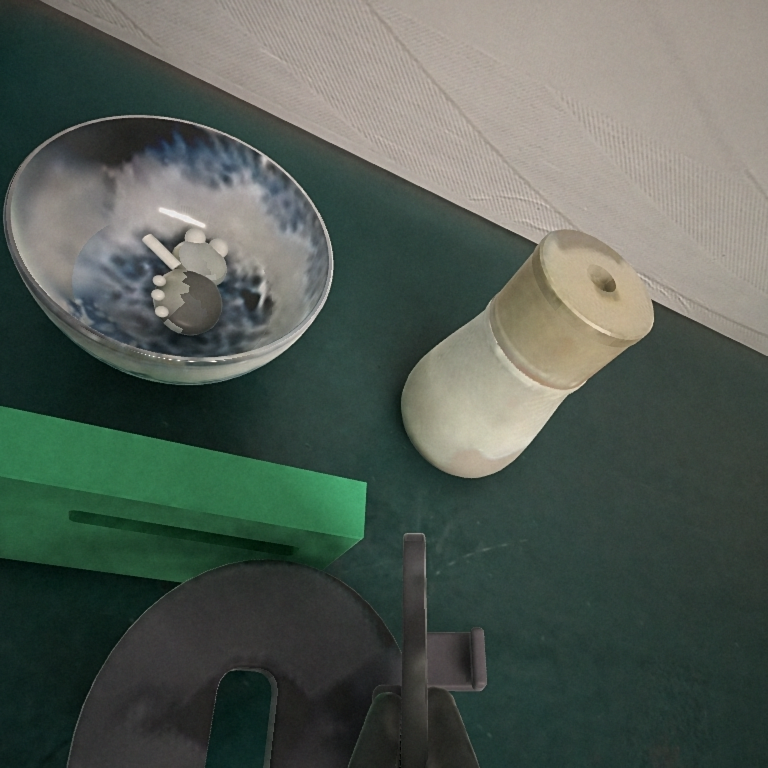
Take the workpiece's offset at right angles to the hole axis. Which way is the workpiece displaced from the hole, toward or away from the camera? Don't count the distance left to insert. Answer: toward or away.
away

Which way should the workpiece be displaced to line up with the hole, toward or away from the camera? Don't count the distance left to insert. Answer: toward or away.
toward

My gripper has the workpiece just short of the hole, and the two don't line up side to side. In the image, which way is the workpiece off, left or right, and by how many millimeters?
Right, 27.6 mm
